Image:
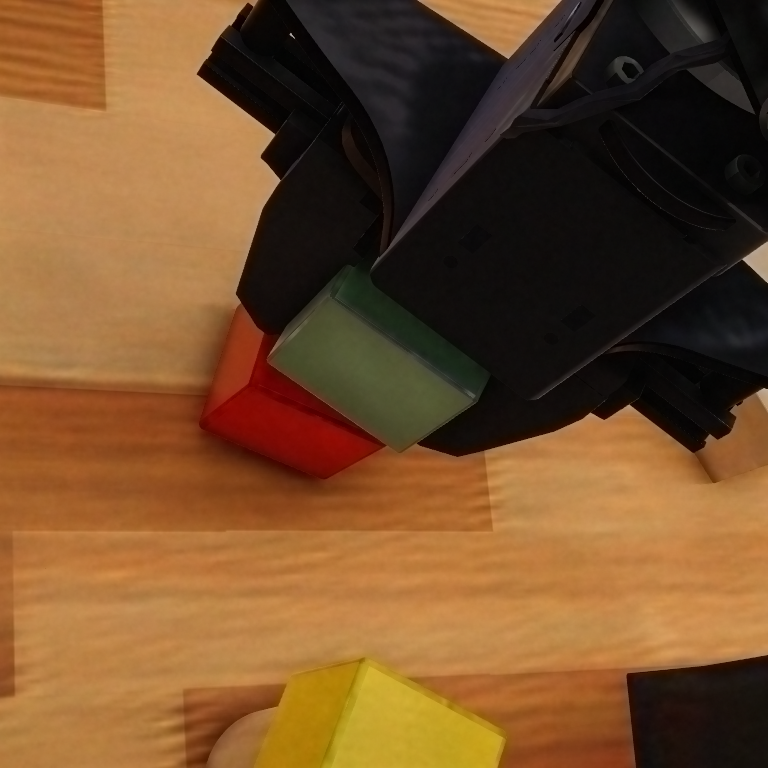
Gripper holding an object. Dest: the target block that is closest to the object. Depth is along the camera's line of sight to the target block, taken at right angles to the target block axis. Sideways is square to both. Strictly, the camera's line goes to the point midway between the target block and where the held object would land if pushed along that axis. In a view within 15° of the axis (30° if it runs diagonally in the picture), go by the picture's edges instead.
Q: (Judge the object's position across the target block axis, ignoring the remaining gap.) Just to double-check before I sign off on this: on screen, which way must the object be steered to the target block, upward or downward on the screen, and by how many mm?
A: Upward, 2.5 mm
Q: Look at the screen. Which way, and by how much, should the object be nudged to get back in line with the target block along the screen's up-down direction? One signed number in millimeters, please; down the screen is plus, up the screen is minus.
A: -2.5 mm
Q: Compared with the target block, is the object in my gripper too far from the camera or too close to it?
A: It's too close to the camera.
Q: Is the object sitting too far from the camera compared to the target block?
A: No
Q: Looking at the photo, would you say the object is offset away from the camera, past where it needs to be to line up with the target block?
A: No
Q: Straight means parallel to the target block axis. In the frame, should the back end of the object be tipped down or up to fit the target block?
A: down
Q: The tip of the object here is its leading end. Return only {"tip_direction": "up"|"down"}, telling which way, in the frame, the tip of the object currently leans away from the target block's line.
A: {"tip_direction": "down"}
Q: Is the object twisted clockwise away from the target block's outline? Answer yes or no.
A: Yes
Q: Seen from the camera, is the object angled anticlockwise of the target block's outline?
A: No
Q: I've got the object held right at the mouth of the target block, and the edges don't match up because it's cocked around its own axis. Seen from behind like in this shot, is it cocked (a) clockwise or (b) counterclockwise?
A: a
